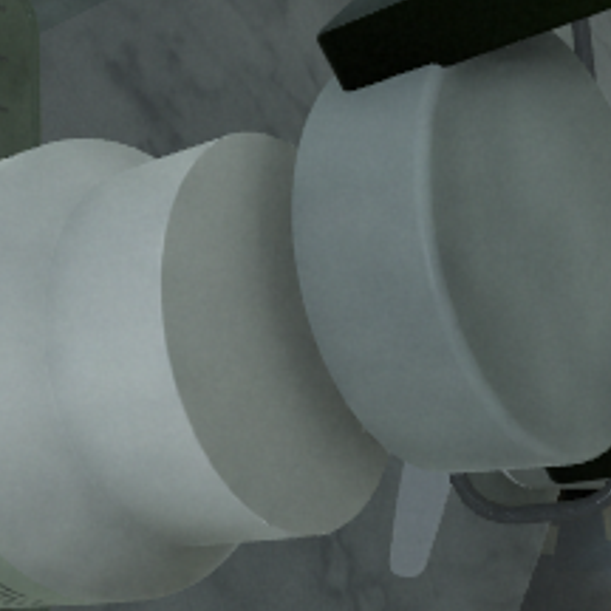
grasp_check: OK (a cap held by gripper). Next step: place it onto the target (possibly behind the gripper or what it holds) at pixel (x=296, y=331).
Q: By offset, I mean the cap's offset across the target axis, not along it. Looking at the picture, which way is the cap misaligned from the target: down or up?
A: Up
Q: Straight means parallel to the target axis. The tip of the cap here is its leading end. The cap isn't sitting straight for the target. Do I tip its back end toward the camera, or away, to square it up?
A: Away
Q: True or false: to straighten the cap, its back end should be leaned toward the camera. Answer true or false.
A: false
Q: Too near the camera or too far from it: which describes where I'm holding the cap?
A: Too far from it.
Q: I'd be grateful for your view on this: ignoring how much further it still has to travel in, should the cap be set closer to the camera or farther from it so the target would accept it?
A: closer
